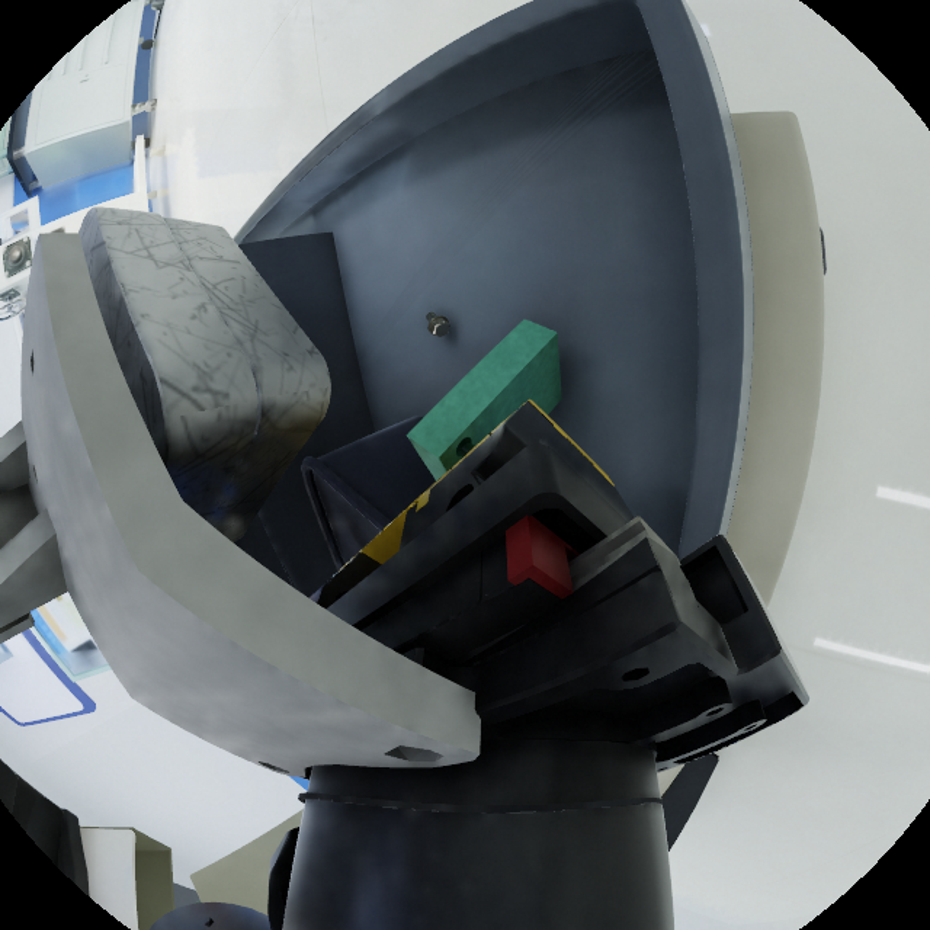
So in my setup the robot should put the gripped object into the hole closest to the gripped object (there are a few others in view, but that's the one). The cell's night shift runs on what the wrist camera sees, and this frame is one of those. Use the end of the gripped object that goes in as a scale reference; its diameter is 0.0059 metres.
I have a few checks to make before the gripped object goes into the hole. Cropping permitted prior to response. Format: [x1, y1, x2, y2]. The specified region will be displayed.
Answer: [410, 370, 560, 520]
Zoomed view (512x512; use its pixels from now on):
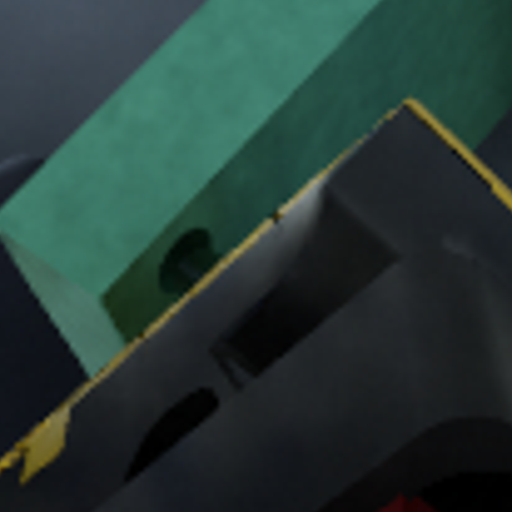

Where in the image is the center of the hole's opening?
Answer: (185, 261)

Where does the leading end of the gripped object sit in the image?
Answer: (195, 272)

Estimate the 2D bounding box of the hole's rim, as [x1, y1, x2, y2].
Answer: [158, 227, 211, 294]

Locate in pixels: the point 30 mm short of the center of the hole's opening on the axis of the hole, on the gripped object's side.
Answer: (414, 413)

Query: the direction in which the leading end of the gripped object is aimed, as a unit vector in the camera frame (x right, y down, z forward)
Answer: [-0.63, -0.46, 0.63]

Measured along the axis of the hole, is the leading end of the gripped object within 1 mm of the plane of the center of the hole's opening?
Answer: Yes

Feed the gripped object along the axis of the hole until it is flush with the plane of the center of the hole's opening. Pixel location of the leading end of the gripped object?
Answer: (190, 269)

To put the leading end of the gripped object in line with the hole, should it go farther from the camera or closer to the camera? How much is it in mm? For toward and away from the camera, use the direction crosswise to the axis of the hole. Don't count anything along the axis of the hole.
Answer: 1.8 mm closer
